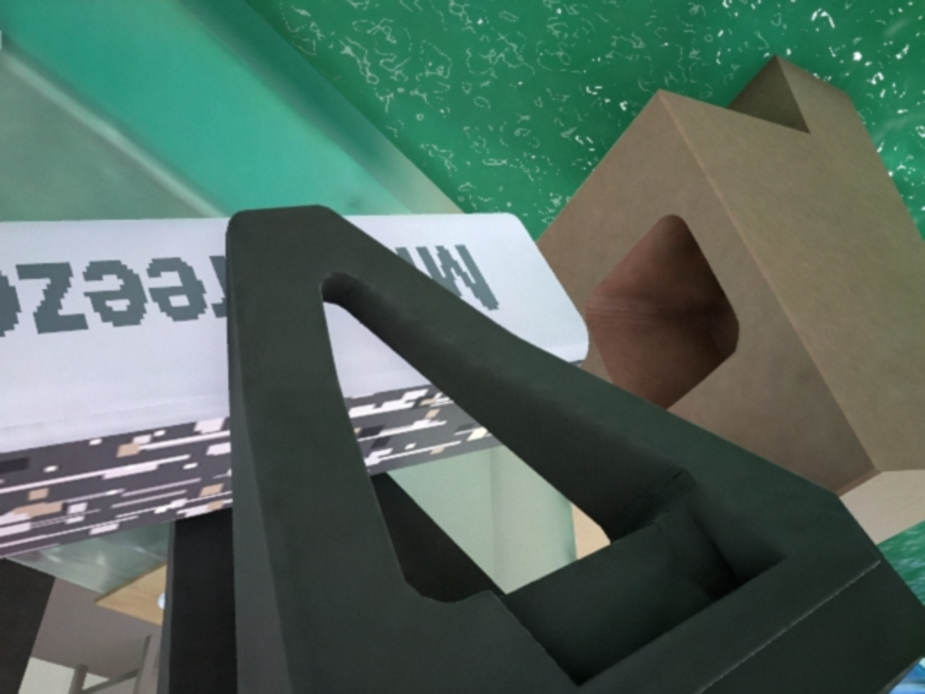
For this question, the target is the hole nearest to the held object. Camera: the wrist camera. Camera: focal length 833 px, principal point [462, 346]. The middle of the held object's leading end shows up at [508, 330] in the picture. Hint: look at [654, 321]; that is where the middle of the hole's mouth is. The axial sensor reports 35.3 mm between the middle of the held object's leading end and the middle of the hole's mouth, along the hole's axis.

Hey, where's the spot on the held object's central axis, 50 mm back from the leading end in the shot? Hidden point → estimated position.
[224, 366]
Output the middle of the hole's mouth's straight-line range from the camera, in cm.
16.7 cm
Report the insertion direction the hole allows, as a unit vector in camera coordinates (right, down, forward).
[0.84, 0.05, 0.54]
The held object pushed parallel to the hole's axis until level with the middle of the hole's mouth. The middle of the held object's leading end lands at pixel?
[655, 341]
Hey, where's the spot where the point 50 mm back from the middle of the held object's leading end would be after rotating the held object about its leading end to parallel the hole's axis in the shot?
[216, 310]
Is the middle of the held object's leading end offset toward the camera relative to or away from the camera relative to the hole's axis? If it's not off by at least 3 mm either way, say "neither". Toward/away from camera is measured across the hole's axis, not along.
neither
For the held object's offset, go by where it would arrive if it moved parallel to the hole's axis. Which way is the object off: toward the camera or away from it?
Toward the camera, 0.6 mm.
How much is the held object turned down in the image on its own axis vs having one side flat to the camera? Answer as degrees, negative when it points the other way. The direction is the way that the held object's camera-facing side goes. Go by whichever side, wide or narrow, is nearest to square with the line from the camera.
-34
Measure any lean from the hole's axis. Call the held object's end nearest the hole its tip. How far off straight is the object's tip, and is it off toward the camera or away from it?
4°, away from the camera
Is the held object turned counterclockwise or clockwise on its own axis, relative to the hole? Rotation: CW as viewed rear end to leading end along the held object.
counterclockwise
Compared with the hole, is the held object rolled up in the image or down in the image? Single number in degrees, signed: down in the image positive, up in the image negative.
-3
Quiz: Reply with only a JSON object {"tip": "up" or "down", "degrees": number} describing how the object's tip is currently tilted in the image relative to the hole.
{"tip": "up", "degrees": 9}
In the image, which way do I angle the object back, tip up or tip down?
Tip down
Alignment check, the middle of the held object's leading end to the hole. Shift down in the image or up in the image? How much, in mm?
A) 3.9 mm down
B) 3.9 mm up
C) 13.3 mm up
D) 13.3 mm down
B
